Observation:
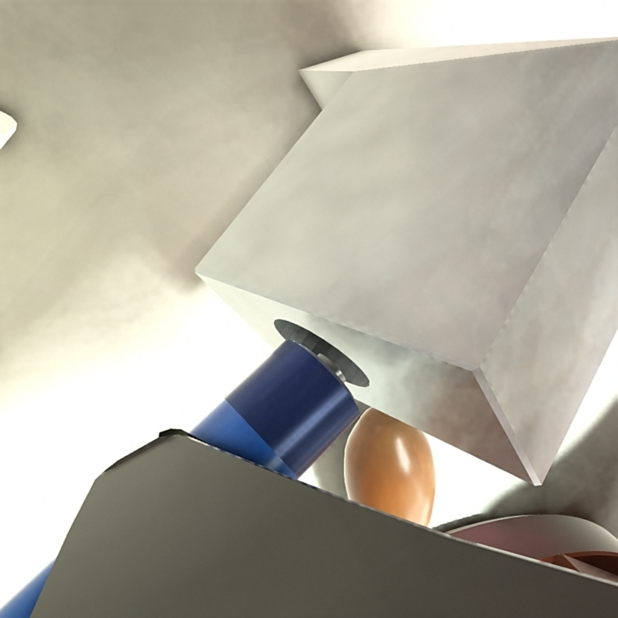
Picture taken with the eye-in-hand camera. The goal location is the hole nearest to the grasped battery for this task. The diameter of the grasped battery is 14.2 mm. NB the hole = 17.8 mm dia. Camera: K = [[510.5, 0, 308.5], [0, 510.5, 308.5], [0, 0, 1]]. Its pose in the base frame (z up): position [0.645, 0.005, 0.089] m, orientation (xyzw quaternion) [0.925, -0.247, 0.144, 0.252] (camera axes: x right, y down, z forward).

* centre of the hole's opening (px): [320, 354]
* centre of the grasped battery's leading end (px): [332, 367]
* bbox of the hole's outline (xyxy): [273, 318, 369, 387]
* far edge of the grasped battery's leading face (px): [327, 373]
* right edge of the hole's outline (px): [368, 386]
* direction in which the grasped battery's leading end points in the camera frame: [0.71, -0.66, 0.24]
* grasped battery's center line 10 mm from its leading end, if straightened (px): [290, 429]
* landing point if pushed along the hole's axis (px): [342, 351]
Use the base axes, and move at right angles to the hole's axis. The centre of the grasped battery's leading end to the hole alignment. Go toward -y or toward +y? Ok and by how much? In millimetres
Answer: -y, 4.5 mm
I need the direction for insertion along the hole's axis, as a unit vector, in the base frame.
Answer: [0.92, 0.23, -0.32]
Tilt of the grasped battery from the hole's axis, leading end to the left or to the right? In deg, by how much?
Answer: right, 12°
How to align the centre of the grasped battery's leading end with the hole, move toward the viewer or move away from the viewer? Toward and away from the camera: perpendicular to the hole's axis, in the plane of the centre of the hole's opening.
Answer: away
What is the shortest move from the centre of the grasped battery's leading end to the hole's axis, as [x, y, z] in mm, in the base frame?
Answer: [-1.7, -4.5, -8.0]
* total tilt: 12°
